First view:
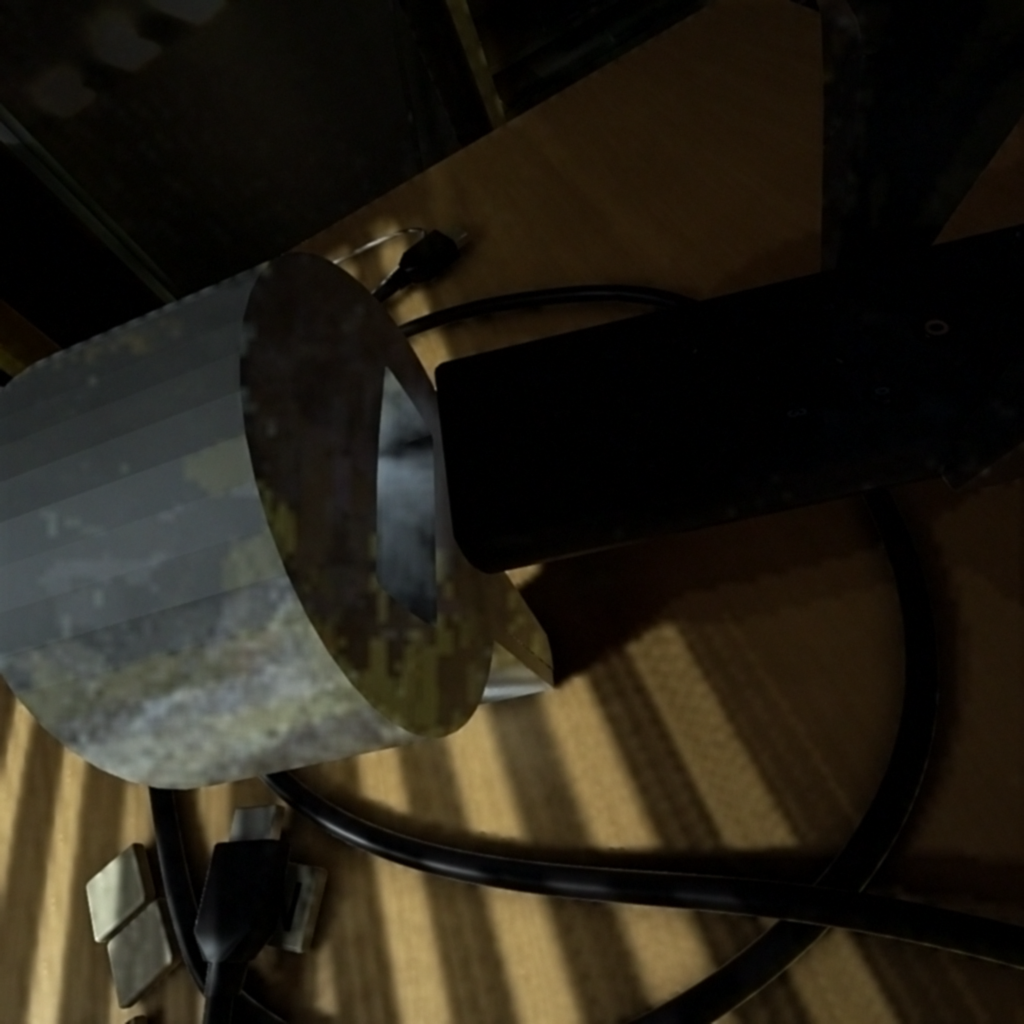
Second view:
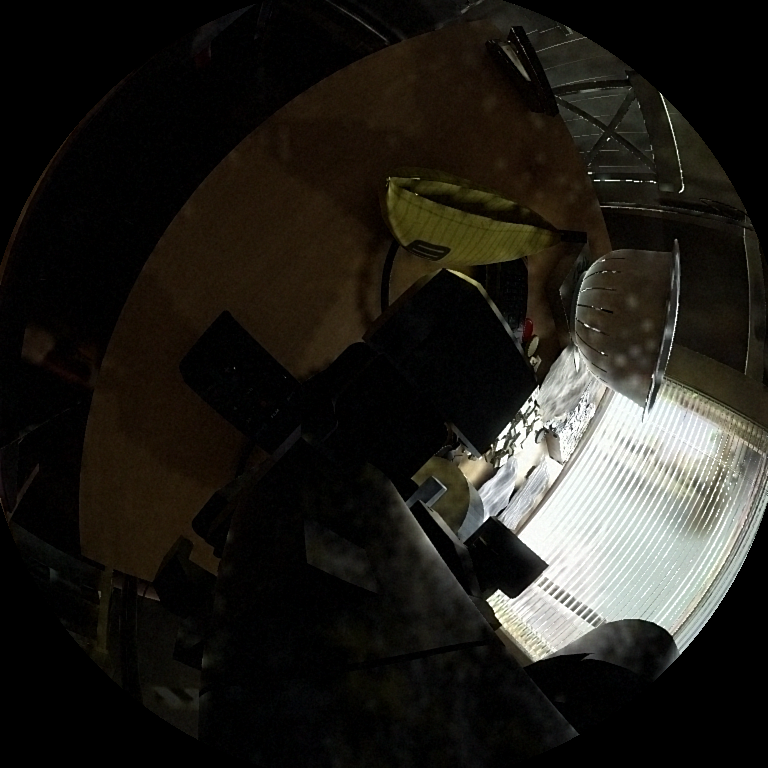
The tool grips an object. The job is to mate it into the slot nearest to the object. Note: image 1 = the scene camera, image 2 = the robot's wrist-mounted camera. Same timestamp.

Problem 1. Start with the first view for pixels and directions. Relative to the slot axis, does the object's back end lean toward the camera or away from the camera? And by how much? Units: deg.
9 degrees away
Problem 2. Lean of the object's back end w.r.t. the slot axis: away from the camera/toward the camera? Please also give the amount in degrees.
9 degrees away
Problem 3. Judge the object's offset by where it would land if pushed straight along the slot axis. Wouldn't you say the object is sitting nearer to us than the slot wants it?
No
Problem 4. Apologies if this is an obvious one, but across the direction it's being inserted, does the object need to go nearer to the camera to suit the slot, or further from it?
nearer
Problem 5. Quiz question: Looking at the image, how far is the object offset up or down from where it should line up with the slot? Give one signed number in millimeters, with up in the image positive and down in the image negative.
+1.4 mm
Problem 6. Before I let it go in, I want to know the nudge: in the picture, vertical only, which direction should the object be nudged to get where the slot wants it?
Down
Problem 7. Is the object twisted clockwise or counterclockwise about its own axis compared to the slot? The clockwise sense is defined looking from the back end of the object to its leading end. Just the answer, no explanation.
counterclockwise
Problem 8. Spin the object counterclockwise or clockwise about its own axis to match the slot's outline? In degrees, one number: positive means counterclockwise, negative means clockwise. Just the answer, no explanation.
-5
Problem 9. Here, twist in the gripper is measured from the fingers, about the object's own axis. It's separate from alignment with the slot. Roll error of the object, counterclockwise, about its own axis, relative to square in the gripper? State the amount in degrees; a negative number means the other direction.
5
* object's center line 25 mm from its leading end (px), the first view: (574, 441)
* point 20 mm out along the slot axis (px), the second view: (405, 493)
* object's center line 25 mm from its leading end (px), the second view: (376, 488)
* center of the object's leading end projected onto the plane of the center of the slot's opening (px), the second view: (398, 503)
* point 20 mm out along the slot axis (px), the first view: (515, 457)
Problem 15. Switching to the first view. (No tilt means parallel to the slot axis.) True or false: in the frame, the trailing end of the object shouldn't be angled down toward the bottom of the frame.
True
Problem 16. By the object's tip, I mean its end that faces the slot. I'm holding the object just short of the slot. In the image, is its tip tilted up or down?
Up
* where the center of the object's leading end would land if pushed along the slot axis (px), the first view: (435, 474)
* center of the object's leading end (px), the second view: (396, 502)
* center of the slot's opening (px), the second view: (417, 502)
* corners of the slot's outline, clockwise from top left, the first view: (382, 360), (432, 431), (437, 636), (372, 580)
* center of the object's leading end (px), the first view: (452, 469)
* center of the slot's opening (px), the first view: (408, 490)
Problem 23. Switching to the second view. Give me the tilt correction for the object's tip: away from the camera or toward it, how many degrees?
Away from the camera, 10°
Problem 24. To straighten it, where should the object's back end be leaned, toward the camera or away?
It should be leaned toward the camera.
